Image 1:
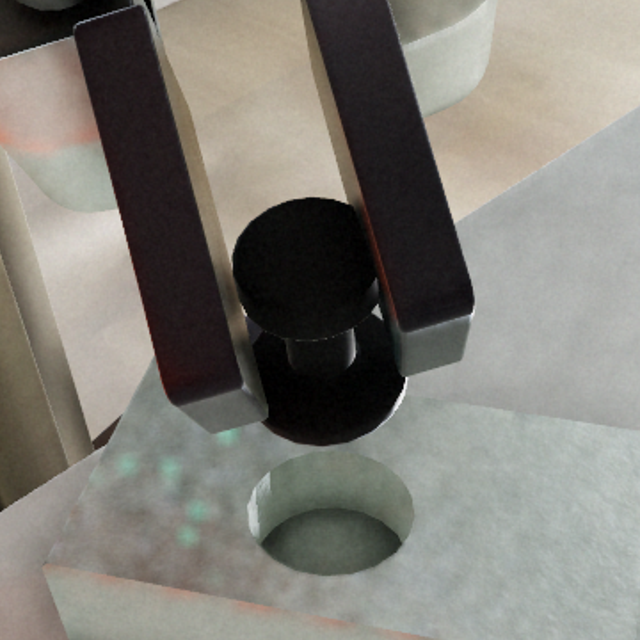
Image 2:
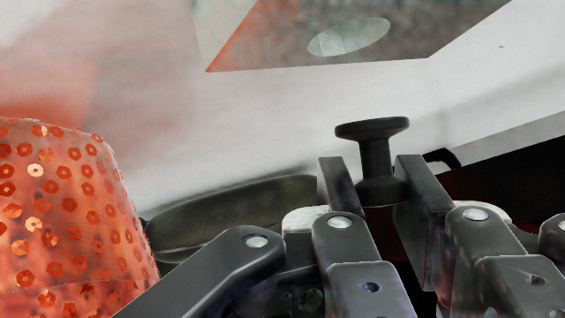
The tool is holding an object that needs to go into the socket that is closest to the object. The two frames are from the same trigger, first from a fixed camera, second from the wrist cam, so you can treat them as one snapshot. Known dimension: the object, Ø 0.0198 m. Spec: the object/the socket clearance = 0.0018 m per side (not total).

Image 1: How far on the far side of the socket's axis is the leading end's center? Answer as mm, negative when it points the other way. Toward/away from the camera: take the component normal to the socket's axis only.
-0.5

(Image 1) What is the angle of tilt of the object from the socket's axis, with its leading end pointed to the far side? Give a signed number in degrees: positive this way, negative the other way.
11
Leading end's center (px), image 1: [326, 381]
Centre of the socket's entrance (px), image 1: [330, 510]
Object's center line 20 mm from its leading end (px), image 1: [308, 264]
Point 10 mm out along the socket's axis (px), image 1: [330, 460]
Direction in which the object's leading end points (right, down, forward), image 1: [0.09, 0.45, 0.89]
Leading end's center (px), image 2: [371, 121]
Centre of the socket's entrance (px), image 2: [348, 37]
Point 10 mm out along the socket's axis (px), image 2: [358, 71]
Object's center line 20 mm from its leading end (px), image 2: [380, 195]
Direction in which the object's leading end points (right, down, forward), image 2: [-0.12, -0.99, 0.02]
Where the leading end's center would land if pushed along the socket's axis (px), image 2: [347, 38]
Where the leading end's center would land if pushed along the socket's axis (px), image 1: [328, 512]
